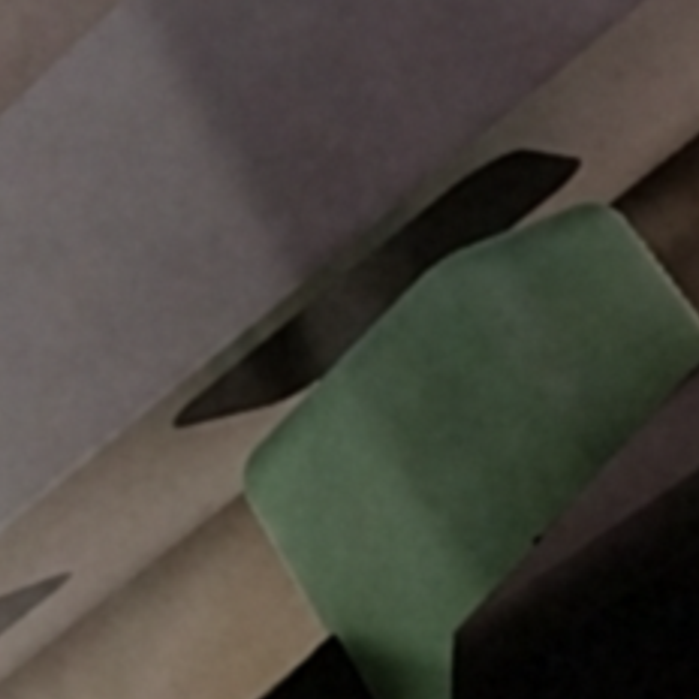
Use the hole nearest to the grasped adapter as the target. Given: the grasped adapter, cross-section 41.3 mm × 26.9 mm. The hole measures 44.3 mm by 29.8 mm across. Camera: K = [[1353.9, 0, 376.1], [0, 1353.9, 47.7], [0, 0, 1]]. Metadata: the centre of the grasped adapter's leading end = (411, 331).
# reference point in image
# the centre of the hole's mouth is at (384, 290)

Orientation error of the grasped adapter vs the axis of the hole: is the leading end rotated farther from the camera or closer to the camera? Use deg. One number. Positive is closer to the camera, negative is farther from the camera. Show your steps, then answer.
If it were straight, the grasped adapter would be seen about 80° from end-on
It's seen about 80° from end-on
Its rear end leans 80 - 80 = 0°
Answer: 0
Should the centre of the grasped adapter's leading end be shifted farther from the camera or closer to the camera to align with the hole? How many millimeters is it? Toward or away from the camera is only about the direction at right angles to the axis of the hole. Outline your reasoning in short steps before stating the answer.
Leading end at (411, 331), hole at (384, 290)
Gap along the axis ≈ 5.9 mm
Pushed straight in, it lands at (377, 280)
Its miss has a component of 12.4 px closer to the camera
Scale that way ≈ 2.19 px/mm
Offset = 12.4 / 2.19 = 5.7 mm
Answer: Farther, 5.7 mm
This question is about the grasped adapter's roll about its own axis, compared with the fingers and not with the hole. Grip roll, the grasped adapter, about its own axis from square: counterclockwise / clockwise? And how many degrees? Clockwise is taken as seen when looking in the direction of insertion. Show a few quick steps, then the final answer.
Across its leading end, its midline runs from (315, 374) to (495, 294)
Square in the fingers, that would run from (346, 345) to (466, 319)
So it's rolled about 20° counterclockwise
Answer: Counterclockwise, 20°
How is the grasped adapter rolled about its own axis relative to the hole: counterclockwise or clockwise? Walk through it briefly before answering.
Across its leading end, its midline runs from (315, 374) to (495, 294)
Matched to the hole, that would run from (352, 341) to (461, 323)
So it's rolled about 24° counterclockwise
Answer: Counterclockwise
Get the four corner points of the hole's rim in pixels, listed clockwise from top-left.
(146, 436), (502, 145), (596, 160), (296, 399)
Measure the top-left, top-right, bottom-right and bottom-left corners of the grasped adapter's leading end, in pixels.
(435, 249), (614, 180), (394, 389), (217, 476)
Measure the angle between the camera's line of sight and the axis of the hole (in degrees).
78°
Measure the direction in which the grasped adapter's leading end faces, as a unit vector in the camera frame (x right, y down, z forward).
[-0.54, -0.76, 0.36]
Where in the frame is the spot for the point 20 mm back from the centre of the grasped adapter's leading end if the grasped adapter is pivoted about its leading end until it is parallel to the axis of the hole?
(535, 519)
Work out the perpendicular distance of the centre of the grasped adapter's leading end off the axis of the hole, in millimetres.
5.7 mm
